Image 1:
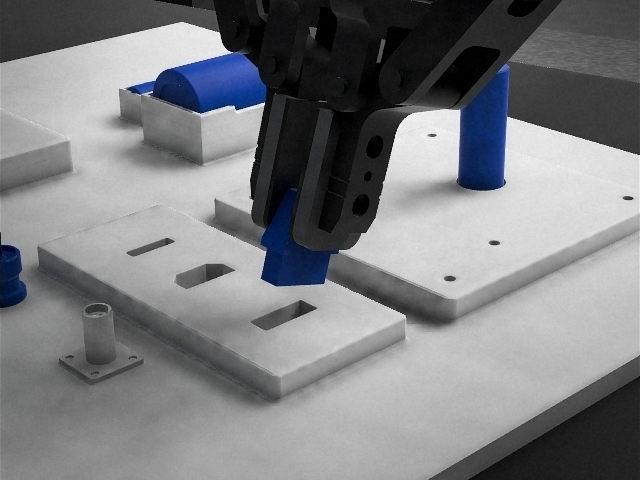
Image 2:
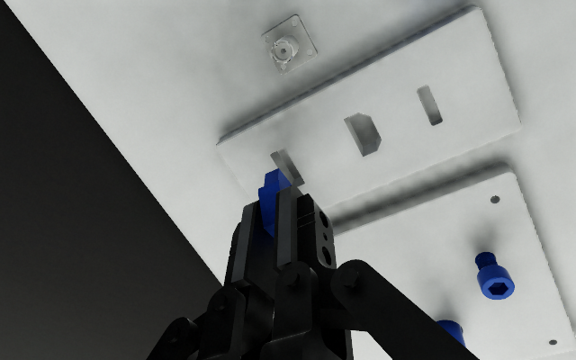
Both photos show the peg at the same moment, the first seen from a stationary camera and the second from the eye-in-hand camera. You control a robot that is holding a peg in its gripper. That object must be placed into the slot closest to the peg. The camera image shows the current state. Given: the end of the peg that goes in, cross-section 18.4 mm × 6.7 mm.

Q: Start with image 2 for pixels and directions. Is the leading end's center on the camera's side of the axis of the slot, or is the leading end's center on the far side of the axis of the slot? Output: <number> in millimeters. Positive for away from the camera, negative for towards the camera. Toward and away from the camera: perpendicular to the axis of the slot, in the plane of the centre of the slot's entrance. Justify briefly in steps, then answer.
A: Image 2: leading end at [283, 185], slot at [287, 169]
Image 1: leading end at [292, 281], slot at [283, 314]
Let g be the gap along the axis, d the offset away from image 2's camera, and s the offset to the right in image 2
s ≈ 0.7 mm
In image 2 it looks 7.1 mm out along the axis: 0.46 g + 0.89 d = 7.1
In image 1 it looks 9.2 mm out along the axis: 0.89 g - 0.06 d + 0.45 s = 9.2
Solving: g = 10.2 mm, d = 2.7 mm
Answer: 2.7
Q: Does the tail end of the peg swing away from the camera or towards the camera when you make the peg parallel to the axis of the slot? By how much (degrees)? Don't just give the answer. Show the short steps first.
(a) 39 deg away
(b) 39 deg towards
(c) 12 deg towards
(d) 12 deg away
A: Leading end at [283, 185]
10 mm back along its center line: [282, 201]
If it were straight, that would be at [279, 196]
The difference has a component of 4.2 px away from the camera
At about 2.09 px/mm, that's 4.2 / 2.09 = 2.0 mm
Its tail end leans asin(2.0 / 10) = 12° that way, so its leading end points towards the camera
Answer: c
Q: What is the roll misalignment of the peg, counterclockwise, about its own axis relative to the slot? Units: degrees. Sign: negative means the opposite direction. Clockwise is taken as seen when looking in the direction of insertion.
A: -1
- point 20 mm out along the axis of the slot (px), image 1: [281, 250]
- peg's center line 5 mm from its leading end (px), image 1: [296, 264]
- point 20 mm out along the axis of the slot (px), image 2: [279, 190]
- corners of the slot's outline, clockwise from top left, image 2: [269, 154], [283, 147], [305, 183], [291, 189]
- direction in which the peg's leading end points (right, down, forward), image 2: [0.03, -0.67, 0.74]
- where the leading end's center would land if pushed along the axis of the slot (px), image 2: [287, 174]
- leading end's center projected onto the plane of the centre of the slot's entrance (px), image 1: [293, 313]
